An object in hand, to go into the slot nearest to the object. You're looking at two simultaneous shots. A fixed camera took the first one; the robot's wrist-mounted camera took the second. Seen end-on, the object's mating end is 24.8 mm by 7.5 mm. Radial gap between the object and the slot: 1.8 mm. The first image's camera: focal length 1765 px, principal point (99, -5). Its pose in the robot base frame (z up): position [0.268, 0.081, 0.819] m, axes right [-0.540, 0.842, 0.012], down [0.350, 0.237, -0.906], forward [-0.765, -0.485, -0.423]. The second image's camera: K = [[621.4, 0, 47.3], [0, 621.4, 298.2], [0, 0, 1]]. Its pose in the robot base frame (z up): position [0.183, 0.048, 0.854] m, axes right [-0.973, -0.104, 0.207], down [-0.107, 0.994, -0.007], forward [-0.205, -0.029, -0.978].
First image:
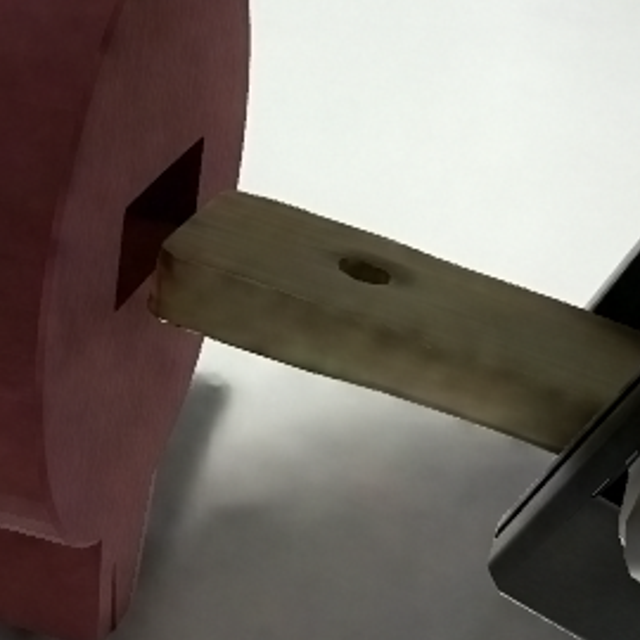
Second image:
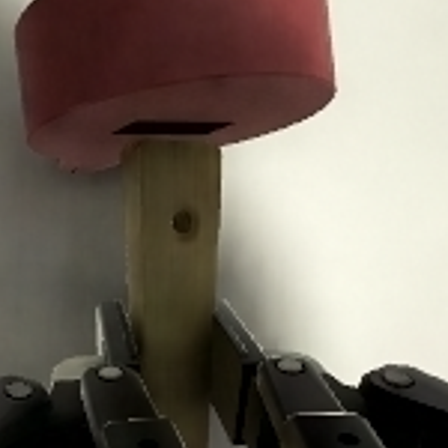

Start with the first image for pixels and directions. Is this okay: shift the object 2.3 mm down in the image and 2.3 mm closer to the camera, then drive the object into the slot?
No. That move goes the wrong way. Tilt the object's tail end 6° up in the image, pivoting on its leading end. Shift the object 2.3 mm up in the image and 2.3 mm closer to the camera. Then push it straight in.
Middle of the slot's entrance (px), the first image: (162, 218)
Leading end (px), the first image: (183, 245)
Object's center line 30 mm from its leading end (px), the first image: (457, 335)
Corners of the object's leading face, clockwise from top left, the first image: (154, 246), (223, 183), (209, 244), (139, 313)
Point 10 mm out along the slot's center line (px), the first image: (252, 236)
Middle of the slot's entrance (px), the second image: (173, 128)
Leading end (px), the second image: (171, 141)
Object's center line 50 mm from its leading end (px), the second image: (175, 348)
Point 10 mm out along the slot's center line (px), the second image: (178, 170)
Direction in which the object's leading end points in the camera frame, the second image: [-0.04, -0.99, -0.10]
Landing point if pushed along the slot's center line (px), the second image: (170, 131)
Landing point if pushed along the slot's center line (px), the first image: (163, 240)
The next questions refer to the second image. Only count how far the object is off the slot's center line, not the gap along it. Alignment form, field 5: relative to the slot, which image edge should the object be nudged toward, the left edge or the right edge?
Right edge
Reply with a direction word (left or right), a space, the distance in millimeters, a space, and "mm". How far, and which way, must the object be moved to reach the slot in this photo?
right 0.8 mm
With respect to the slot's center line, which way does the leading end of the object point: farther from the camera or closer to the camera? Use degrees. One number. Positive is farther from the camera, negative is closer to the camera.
-4
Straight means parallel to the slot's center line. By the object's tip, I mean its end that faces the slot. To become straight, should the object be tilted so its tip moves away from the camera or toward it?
It should be tilted so its tip moves away from the camera.
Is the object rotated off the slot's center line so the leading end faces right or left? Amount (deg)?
Right, 5°
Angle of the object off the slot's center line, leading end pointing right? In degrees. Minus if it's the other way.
5
